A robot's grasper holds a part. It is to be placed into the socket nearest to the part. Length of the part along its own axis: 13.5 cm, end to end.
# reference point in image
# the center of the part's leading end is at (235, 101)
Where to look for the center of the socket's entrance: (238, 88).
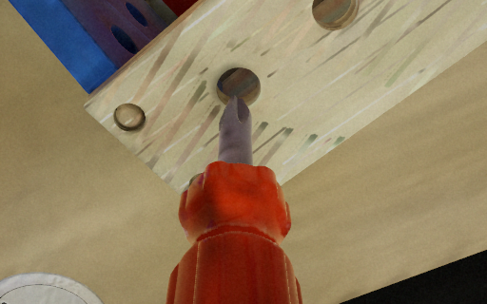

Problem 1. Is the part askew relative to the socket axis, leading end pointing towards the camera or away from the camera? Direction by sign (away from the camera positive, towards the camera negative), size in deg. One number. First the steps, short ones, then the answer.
Leading end at (235, 101)
50 mm back along its center line: (234, 190)
If it were straight, that would be at (248, 185)
The difference has a component of 2.4 px away from the camera
At about 3.39 px/mm, that's 2.4 / 3.39 = 0.7 mm
Its rear end leans asin(0.7 / 50) = 1° that way, so its leading end points towards the camera
=> -1

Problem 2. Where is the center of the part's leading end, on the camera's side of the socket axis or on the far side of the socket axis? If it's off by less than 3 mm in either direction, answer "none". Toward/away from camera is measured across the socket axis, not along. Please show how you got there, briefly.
Leading end at (235, 101), socket at (238, 88)
Gap along the axis ≈ 5.2 mm
Pushed straight in, it lands at (234, 95)
Its miss has a component of 6.2 px away from the camera
Scale that way ≈ 2.74 px/mm
Offset = 6.2 / 2.74 = 2.3 mm
=> none

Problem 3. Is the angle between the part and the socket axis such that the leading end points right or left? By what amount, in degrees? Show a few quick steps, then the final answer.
Leading end at (235, 101)
50 mm back along its center line: (234, 190)
If it were straight, that would be at (248, 185)
The difference has a component of 14.3 px left
At about 4.09 px/mm, that's 14.3 / 4.09 = 3.5 mm
Its rear end leans asin(3.5 / 50) = 4° that way, so its leading end points right
=> right, 4°
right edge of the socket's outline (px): (260, 84)
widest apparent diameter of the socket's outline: 44 px
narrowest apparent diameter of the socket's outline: 40 px
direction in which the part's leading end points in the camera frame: [-0.01, -0.52, 0.86]
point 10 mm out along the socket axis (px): (241, 100)
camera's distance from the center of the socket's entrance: 17.2 cm
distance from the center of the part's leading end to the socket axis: 2.9 mm
